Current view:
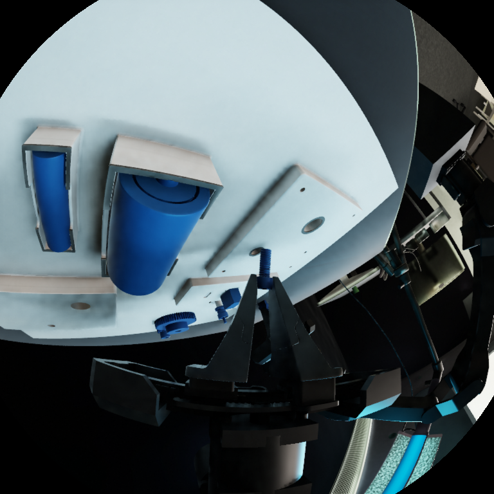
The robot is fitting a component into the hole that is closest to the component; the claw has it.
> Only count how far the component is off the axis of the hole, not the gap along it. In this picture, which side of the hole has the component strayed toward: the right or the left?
It has strayed toward the right.

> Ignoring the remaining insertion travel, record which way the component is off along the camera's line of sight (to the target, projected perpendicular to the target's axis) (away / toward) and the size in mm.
Toward, 4.7 mm

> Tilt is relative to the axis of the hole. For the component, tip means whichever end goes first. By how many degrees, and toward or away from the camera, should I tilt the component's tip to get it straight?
8 degrees, away from the camera.

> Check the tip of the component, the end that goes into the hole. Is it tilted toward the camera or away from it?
Toward the camera

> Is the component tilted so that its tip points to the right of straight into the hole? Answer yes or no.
yes

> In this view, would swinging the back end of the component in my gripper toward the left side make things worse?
Yes

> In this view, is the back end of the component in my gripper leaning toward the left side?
Yes
